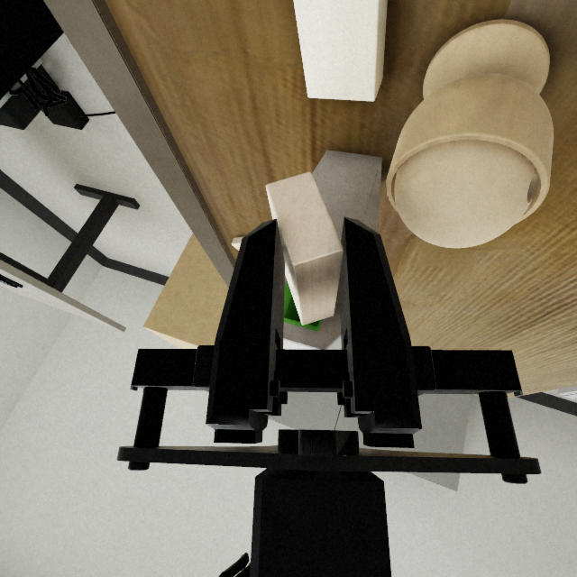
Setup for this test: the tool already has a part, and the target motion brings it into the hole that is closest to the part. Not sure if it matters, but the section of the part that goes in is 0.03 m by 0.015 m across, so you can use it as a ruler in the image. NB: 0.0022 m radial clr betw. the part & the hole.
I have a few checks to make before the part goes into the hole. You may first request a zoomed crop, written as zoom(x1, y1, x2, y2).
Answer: zoom(170, 140, 410, 380)
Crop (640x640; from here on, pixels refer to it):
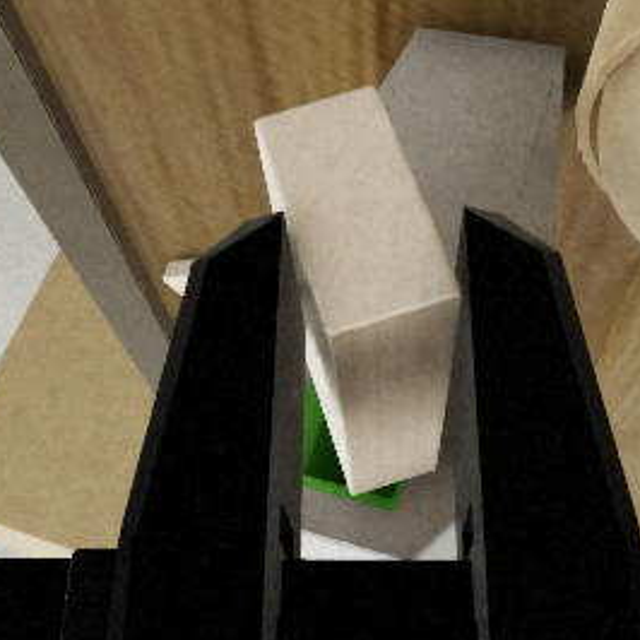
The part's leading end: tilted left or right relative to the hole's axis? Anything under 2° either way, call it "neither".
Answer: Left
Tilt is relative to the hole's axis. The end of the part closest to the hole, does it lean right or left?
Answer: It leans left.
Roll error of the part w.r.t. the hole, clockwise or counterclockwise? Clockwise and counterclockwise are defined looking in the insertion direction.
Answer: Counterclockwise
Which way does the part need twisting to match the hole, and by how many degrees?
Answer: Clockwise, 35°
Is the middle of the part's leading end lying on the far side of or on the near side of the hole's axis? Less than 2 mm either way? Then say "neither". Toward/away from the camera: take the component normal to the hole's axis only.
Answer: Near side
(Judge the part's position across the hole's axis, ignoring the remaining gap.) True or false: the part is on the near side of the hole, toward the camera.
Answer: True
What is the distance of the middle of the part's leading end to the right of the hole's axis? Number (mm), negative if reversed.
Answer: -0.6
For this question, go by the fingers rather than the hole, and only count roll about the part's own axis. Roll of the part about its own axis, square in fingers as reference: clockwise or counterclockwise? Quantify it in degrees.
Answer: Counterclockwise, 18°
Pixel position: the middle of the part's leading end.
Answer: (366, 404)
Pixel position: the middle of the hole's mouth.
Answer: (368, 395)
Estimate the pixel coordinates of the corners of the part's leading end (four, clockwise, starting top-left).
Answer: (300, 342), (380, 318), (437, 470), (351, 497)
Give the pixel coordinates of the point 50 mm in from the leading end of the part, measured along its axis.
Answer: (355, 249)
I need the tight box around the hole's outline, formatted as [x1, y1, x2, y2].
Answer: [284, 301, 447, 499]
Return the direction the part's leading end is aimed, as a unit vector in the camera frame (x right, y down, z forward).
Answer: [0.08, 0.38, 0.92]
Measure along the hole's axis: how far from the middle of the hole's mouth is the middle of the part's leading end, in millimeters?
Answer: 2.6 mm
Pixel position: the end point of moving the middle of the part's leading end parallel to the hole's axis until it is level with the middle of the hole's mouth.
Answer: (367, 410)
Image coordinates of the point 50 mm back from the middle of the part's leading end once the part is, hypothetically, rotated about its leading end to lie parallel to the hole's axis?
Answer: (330, 238)
